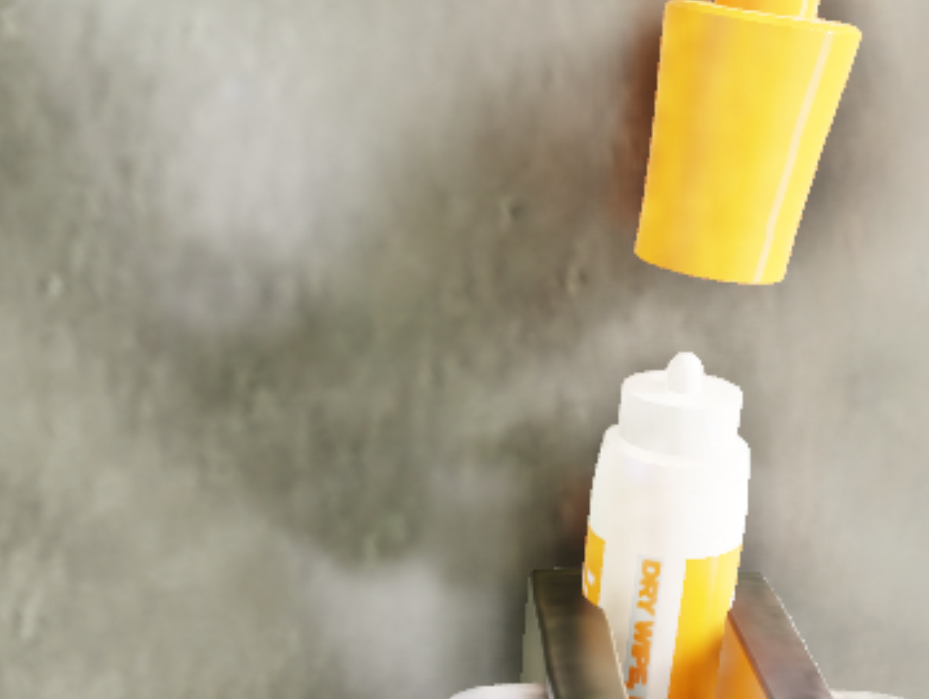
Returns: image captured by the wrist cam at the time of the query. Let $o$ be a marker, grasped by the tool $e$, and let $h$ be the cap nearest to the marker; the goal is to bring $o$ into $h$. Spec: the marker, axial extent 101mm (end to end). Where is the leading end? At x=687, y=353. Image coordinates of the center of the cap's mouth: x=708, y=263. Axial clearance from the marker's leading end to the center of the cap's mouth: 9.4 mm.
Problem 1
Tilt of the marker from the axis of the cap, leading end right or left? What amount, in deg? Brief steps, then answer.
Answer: Leading end at x=687, y=353
30 mm back along its center line: x=654, y=606
If it were straight, that would be at x=631, y=605
The difference has a component of 23.0 px right
At about 8.74 px/mm, that's 23.0 / 8.74 = 2.6 mm
Its rear end leans asin(2.6 / 30) = 5° that way, so its leading end points left
Answer: 5° left
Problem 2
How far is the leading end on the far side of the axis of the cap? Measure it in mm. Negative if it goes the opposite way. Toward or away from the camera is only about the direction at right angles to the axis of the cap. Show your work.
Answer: Leading end at x=687, y=353, cap at x=708, y=263
Gap along the axis ≈ 9.4 mm
Pushed straight in, it lands at x=706, y=263
Its miss has a component of 0.7 px toward the camera
Scale that way ≈ 1.86 px/mm
Offset = 0.7 / 1.86 = 0.4 mm
Answer: -0.4
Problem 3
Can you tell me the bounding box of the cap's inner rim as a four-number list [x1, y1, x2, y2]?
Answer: [641, 246, 776, 281]
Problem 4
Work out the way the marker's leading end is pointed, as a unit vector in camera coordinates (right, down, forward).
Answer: [0.04, -0.88, -0.47]
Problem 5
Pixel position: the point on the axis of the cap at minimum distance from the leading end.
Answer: x=689, y=352
